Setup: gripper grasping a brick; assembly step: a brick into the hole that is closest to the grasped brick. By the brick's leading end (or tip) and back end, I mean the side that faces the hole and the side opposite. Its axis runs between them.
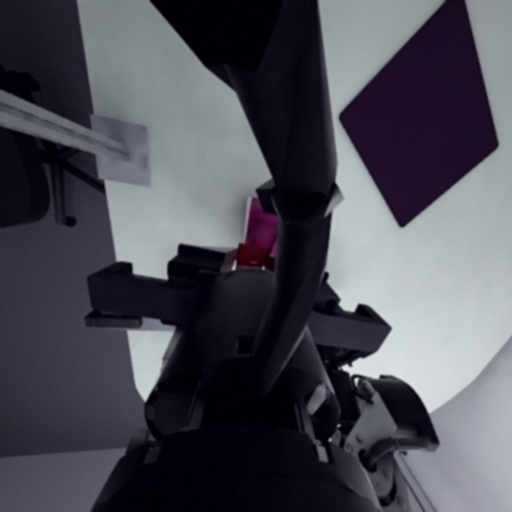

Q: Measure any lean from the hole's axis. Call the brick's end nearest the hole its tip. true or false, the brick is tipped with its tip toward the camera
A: true
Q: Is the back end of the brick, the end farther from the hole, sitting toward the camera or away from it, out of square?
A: Away from it
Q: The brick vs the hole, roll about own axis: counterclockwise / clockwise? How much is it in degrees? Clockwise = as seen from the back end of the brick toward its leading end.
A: Clockwise, 1°
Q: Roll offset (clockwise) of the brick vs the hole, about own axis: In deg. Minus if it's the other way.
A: 1
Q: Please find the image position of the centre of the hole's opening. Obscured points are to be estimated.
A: (263, 238)
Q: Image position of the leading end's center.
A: (250, 255)
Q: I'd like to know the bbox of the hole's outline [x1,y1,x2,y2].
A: [248, 218, 281, 255]
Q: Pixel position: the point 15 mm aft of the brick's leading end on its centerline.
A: (248, 266)
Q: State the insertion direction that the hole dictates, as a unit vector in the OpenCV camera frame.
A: [0.10, -0.79, 0.61]
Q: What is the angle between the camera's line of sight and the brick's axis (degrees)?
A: 68°
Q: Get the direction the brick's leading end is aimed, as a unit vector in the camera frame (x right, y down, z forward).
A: [0.13, -0.92, 0.38]
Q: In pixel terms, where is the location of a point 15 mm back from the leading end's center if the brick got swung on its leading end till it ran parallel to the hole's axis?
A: (248, 265)
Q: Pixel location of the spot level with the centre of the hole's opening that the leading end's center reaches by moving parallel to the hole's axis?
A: (253, 238)
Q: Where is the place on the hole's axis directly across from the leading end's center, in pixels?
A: (261, 256)
